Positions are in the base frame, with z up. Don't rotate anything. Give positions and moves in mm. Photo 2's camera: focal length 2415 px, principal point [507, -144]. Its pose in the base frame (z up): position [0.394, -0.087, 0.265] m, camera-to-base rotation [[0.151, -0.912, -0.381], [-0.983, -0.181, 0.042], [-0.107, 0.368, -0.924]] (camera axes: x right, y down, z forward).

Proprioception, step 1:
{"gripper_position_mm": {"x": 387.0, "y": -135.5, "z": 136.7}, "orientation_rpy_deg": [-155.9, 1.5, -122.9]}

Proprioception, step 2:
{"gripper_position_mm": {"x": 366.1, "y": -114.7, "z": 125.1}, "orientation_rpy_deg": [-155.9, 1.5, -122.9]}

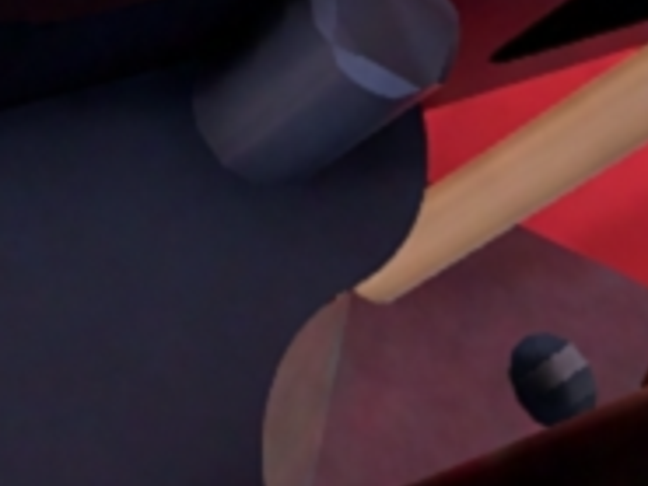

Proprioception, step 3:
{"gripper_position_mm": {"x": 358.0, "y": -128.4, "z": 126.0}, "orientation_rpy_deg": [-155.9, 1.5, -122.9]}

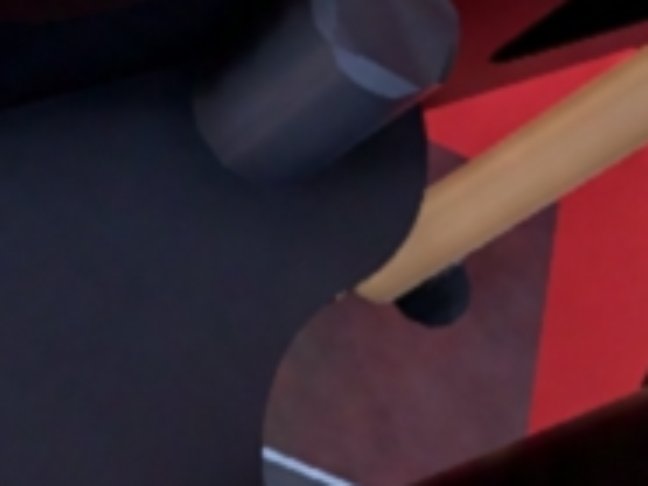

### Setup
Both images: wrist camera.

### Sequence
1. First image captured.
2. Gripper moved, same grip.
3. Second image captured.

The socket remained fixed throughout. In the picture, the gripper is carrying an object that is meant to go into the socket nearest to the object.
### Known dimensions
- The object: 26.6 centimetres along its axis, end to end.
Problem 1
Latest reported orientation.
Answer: [-155.9, 1.5, -122.9]
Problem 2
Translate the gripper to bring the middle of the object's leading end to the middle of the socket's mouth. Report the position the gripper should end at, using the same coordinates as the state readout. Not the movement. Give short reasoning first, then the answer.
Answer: Now at {"x": 358.0, "y": -128.4, "z": 126.0}
Move by {"x": -3.3, "y": -4.8, "z": -5.5}
x: 358.0 - 3.3 = 354.7
y: -128.4 - 4.8 = -133.2
z: 126.0 - 5.5 = 120.5
So: {"x": 354.7, "y": -133.2, "z": 120.5}
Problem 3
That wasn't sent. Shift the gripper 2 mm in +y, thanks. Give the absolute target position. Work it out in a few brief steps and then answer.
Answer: Now at {"x": 358.0, "y": -128.4, "z": 126.0}
Move by {"x": 0.0, "y": 2.0, "z": 0.0}
x: 358.0 + 0.0 = 358.0
y: -128.4 + 2.0 = -126.4
z: 126.0 + 0.0 = 126.0
So: {"x": 358.0, "y": -126.4, "z": 126.0}
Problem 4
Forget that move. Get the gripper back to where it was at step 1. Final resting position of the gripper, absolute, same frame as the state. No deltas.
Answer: {"x": 387.0, "y": -135.5, "z": 136.7}
